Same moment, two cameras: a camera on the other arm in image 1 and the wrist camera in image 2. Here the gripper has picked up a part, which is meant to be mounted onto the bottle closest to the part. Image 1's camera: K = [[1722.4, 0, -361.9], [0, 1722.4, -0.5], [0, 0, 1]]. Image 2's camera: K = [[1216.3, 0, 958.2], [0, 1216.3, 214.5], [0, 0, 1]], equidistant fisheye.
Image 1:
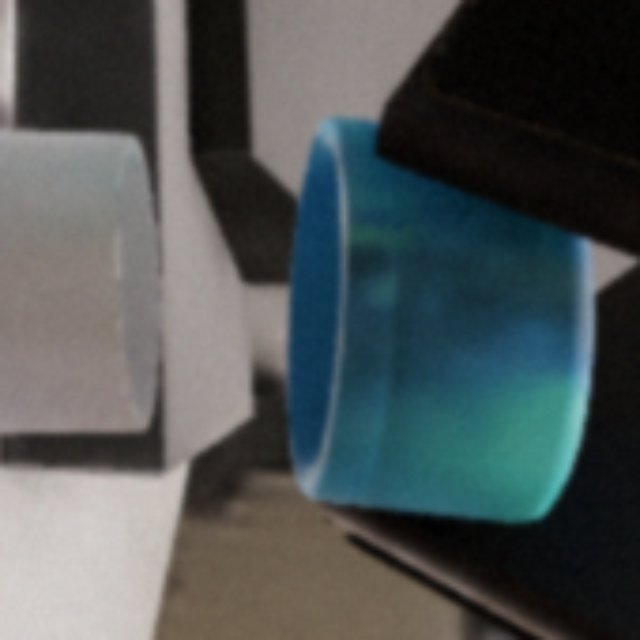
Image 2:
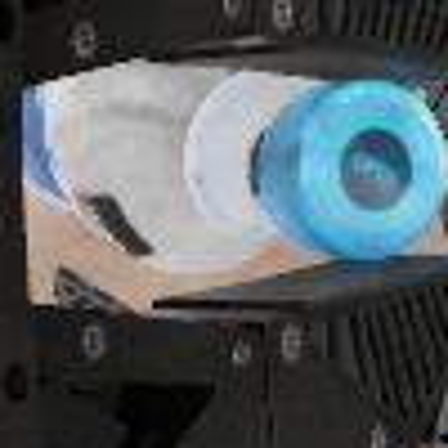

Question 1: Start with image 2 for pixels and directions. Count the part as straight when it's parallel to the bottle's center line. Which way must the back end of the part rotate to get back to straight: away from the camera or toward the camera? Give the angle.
Away from the camera, 9.7°
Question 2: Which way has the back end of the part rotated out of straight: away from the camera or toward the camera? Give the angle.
Toward the camera, 9.7°
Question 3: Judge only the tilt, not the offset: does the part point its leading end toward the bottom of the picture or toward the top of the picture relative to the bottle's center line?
down
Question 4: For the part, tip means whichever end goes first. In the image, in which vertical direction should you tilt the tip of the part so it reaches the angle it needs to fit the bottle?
Up
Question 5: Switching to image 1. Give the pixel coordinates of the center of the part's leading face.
(314, 304)
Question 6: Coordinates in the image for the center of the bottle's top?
(138, 280)
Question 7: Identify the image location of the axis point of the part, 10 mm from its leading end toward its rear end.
(446, 318)
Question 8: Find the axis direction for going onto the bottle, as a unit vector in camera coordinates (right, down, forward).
[-0.91, 0.06, 0.41]
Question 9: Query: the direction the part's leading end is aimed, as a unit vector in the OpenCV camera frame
[-0.97, -0.07, 0.24]
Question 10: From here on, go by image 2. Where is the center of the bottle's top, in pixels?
(297, 167)
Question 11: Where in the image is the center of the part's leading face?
(335, 170)
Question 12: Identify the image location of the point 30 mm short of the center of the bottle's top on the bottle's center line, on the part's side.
(381, 198)
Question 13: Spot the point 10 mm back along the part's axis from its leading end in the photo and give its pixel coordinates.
(358, 169)
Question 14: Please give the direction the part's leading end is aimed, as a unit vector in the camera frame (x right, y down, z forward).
[-0.81, -0.03, 0.59]
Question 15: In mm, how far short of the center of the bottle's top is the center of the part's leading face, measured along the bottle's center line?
13.8 mm
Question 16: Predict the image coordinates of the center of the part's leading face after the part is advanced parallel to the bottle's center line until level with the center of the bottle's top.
(299, 156)
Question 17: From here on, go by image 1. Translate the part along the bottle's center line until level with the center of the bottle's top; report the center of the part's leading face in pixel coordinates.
(140, 301)
